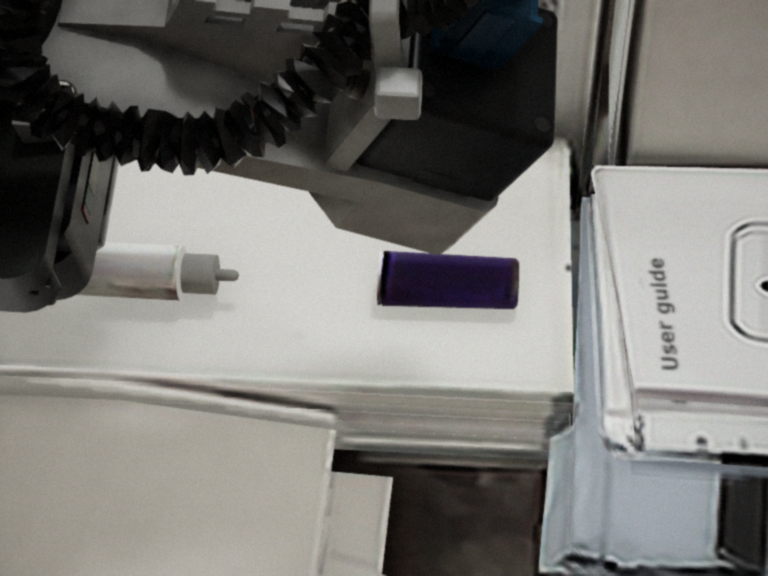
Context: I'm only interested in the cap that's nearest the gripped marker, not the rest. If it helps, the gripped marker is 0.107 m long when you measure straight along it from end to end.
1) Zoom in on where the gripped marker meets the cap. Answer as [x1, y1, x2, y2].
[70, 0, 510, 440]
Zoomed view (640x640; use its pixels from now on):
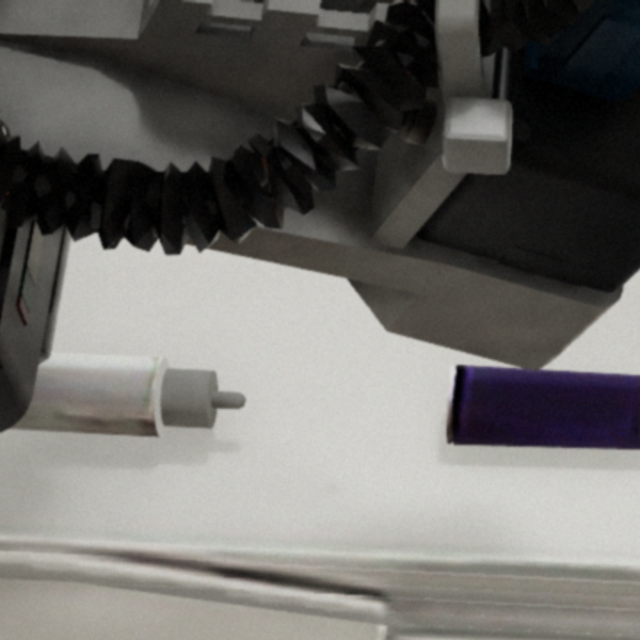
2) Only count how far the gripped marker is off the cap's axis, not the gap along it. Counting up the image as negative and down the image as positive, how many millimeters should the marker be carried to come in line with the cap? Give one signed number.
-0.9 mm
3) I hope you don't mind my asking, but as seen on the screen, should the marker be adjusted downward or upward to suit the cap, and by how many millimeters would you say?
Upward, 0.9 mm
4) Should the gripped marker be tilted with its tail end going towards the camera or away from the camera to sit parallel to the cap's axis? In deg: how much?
Towards, 1 degree
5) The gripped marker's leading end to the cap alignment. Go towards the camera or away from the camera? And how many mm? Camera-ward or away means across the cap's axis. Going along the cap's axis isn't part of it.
Can't tell exactly from this view: probably between 4.0 mm towards and 14.0 mm away. I'd look again from closer, or from another side.
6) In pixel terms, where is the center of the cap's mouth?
(449, 404)
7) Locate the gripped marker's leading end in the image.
(245, 401)
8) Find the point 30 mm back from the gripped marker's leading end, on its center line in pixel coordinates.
(61, 392)
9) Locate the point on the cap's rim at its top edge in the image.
(450, 370)
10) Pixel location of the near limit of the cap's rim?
(447, 404)
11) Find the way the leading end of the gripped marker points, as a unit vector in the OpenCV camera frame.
[1.00, 0.05, -0.08]
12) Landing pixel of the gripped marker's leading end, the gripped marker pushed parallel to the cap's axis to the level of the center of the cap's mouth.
(447, 409)
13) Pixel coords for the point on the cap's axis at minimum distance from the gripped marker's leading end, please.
(250, 395)
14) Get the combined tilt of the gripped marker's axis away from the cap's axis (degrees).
1 degree
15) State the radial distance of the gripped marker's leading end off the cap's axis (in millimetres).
5.1 mm
